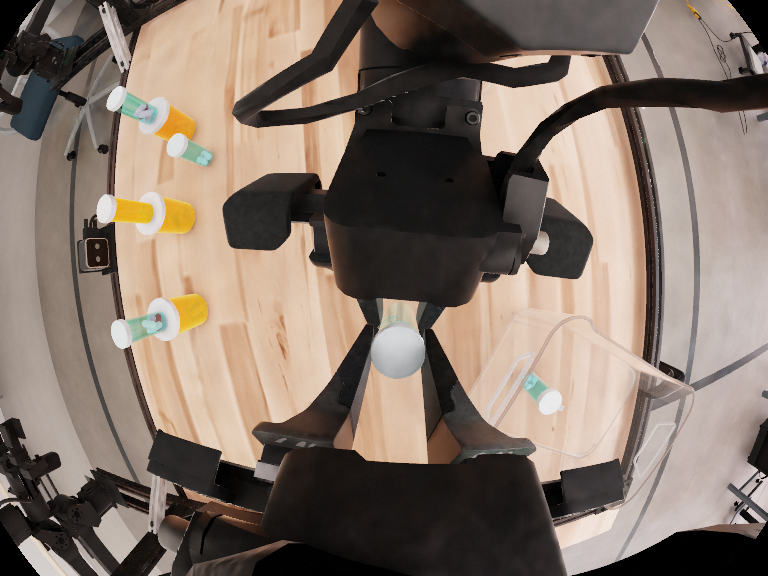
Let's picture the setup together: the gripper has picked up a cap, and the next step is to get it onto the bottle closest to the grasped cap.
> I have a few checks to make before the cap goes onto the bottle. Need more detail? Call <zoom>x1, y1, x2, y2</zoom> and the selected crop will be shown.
<zoom>350, 300, 450, 400</zoom>
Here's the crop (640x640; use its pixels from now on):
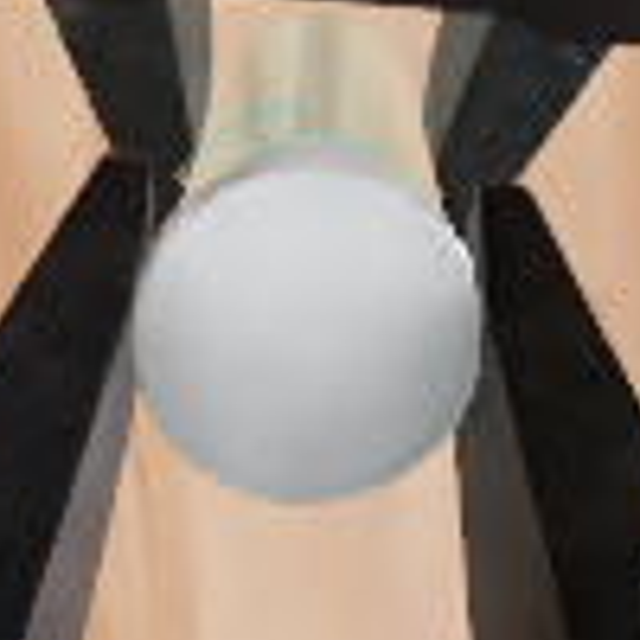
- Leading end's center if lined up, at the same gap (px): (310, 298)
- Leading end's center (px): (306, 318)
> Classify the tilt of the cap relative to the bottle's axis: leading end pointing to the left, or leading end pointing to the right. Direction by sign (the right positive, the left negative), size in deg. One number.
-1
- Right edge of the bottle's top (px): (453, 266)
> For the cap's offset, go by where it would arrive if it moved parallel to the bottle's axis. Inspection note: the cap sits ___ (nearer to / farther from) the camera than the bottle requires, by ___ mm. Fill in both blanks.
Farther from, 1.6 mm
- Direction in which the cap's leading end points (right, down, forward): [0.03, -0.06, 1.00]
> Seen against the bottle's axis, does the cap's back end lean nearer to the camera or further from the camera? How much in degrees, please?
3 deg nearer
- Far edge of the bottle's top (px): (309, 401)
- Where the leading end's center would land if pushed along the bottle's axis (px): (306, 286)
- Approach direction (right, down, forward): [0.05, -0.11, 0.99]
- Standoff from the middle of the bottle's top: 8.5 mm
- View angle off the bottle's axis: 16 deg
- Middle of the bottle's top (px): (310, 267)
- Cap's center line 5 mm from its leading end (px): (307, 335)
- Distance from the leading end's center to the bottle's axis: 1.6 mm
